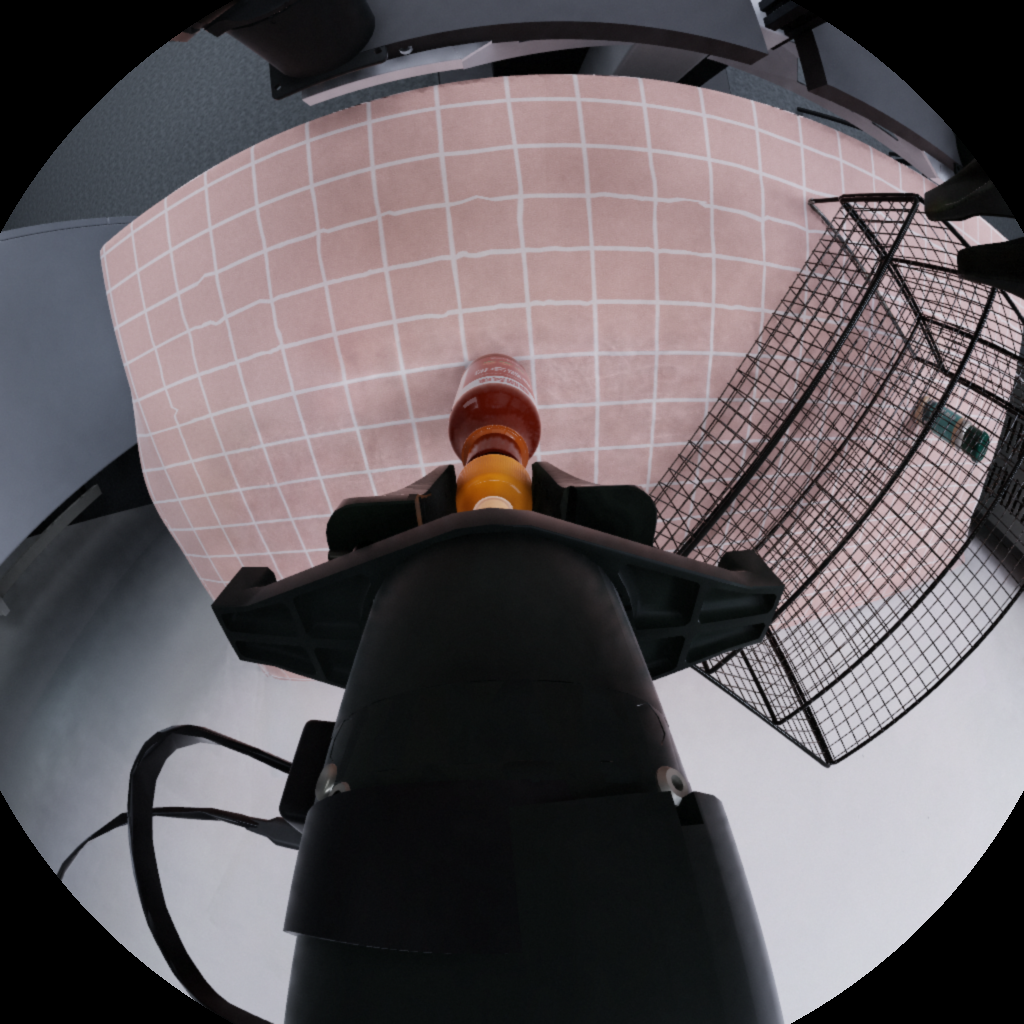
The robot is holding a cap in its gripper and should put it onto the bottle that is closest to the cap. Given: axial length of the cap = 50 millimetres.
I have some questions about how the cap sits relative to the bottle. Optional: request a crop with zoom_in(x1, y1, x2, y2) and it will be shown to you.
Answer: zoom_in(440, 420, 550, 530)
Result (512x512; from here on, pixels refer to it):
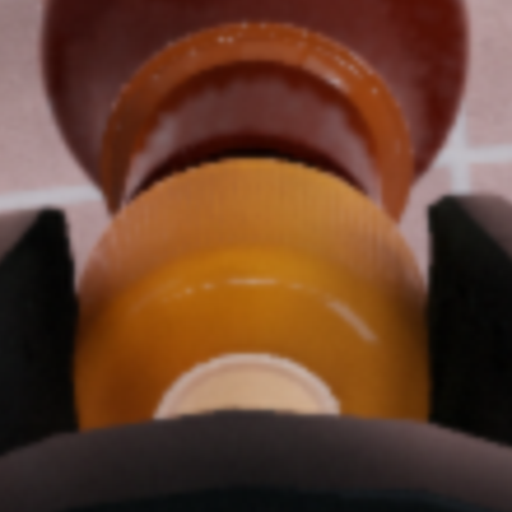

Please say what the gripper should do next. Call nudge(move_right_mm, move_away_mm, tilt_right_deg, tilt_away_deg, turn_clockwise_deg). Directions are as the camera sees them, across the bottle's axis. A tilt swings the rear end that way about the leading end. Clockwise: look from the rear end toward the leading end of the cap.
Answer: nudge(-0.2, -4.5, -1, 4, 0)
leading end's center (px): (251, 321)
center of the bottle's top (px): (250, 254)
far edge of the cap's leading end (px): (249, 473)
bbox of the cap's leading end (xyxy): [75, 156, 427, 473]
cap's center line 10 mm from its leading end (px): (252, 372)
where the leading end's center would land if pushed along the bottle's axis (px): (251, 297)
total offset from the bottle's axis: 5 mm
